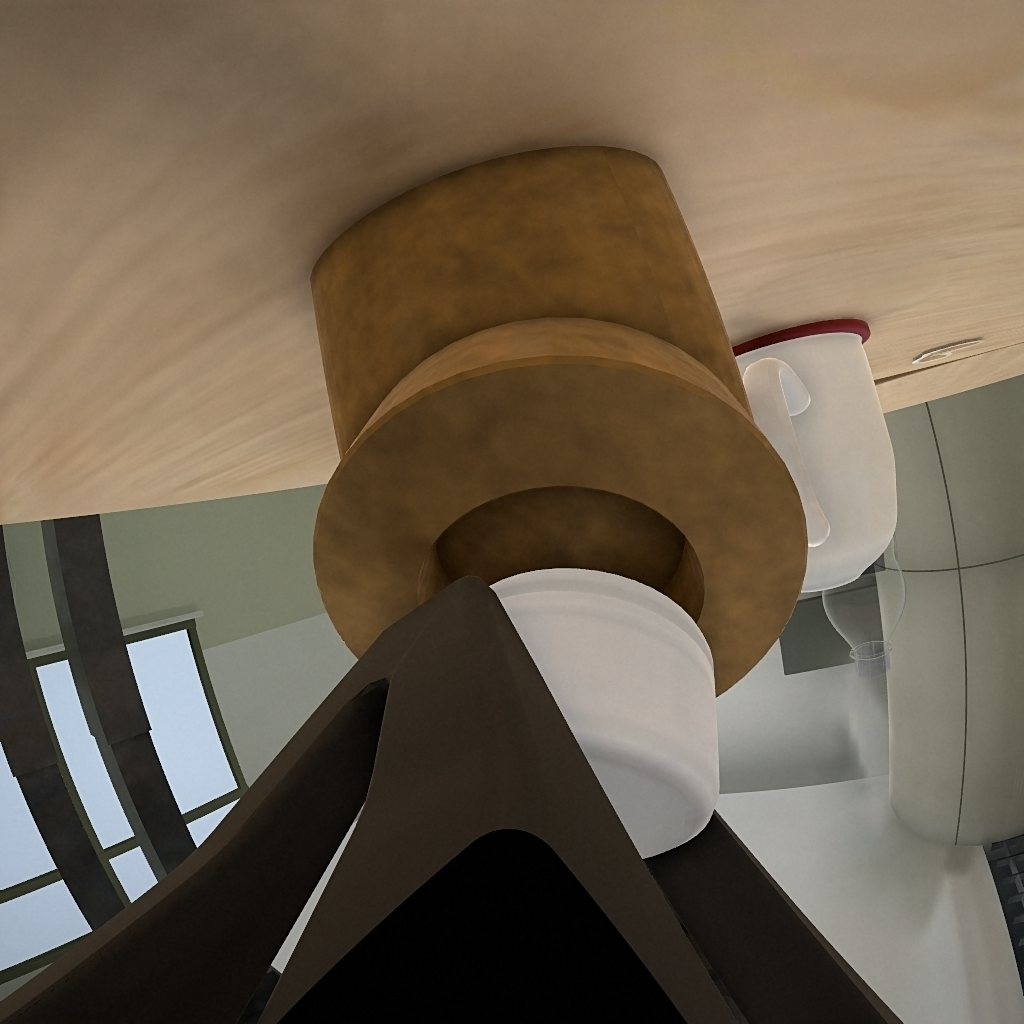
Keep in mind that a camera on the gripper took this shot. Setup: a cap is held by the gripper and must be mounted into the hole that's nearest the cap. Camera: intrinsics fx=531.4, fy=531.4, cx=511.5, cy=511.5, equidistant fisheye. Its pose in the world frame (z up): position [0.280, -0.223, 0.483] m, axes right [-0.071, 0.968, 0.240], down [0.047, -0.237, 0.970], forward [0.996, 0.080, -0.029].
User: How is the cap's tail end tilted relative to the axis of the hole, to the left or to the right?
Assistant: Left
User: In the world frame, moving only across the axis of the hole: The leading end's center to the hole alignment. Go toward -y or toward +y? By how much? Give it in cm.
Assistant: -y, 0.17 cm
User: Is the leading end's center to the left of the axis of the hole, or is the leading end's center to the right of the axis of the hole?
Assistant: Right
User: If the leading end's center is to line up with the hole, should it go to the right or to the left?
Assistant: Left
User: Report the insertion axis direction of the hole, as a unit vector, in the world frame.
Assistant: [0.79, 0.26, -0.55]
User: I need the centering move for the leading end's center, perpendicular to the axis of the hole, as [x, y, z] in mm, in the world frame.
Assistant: [-3.1, -1.7, -5.3]
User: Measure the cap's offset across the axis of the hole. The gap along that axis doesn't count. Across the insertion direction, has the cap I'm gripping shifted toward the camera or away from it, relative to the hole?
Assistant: It has shifted away from the camera.
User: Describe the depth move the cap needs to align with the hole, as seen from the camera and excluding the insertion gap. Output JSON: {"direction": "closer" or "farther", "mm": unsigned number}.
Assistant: {"direction": "closer", "mm": 6.0}
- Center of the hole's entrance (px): (561, 610)
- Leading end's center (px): (579, 657)
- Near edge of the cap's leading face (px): (579, 559)
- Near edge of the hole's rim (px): (555, 486)
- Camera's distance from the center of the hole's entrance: 6.4 cm
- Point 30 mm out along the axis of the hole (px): (559, 855)
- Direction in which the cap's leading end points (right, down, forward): [0.21, -0.55, 0.81]
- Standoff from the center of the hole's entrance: 0.23 cm
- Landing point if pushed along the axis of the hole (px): (579, 643)
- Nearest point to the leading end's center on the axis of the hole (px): (561, 624)
